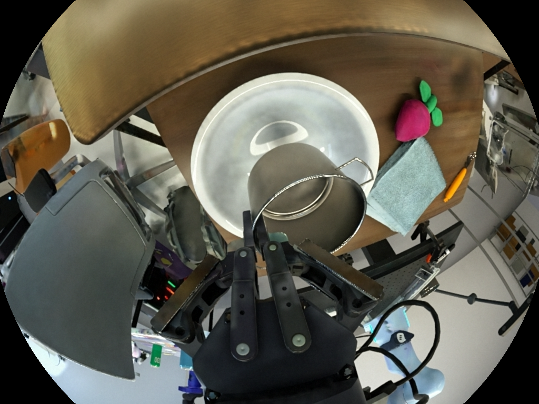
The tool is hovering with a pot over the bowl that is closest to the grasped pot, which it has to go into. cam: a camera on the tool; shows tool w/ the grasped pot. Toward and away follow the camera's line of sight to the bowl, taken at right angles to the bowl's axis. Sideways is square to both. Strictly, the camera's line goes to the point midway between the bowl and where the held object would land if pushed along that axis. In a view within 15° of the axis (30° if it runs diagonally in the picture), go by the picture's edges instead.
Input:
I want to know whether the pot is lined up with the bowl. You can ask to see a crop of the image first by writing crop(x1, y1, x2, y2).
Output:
crop(120, 0, 410, 290)
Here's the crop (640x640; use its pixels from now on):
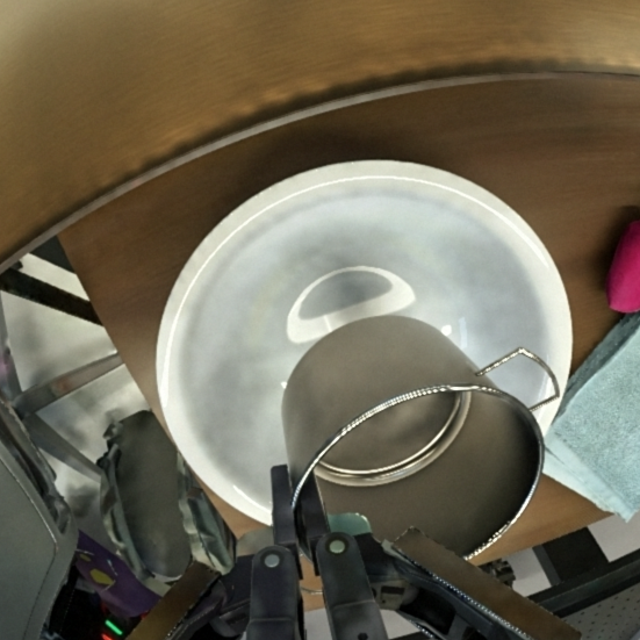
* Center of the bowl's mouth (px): [379, 391]
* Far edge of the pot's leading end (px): [400, 470]
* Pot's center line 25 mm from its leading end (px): [393, 436]
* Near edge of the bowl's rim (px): [304, 192]
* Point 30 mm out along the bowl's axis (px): [392, 427]
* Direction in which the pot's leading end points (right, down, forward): [-0.18, -0.60, 0.78]
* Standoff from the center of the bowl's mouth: 6.4 mm
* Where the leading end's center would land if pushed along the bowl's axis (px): [375, 398]
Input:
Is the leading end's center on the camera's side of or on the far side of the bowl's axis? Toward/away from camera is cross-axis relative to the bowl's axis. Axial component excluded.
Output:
Far side
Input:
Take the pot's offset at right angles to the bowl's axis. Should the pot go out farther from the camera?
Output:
No
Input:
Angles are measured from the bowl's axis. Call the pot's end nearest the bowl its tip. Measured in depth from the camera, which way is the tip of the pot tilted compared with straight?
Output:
Toward the camera
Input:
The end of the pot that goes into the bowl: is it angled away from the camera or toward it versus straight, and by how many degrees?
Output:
Toward the camera, 3°
